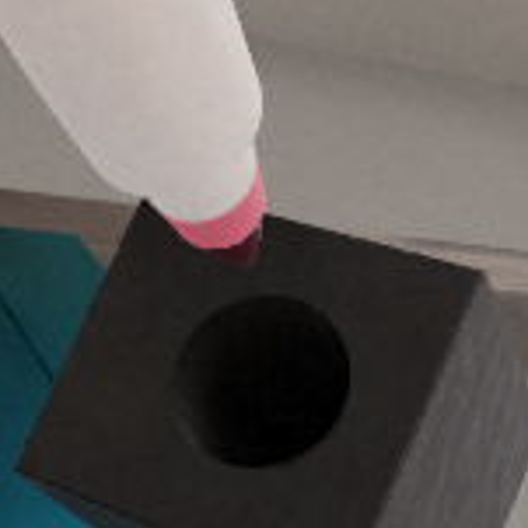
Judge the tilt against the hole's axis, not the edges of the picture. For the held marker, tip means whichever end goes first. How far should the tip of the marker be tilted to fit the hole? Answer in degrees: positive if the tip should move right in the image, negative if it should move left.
+4°

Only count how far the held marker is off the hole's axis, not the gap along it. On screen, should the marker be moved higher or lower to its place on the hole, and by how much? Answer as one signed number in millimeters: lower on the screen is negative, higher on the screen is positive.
-2 mm

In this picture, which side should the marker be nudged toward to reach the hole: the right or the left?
It should be nudged toward the left.

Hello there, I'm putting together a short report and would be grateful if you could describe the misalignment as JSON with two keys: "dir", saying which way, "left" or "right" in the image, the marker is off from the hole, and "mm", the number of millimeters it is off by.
{"dir": "right", "mm": 5}
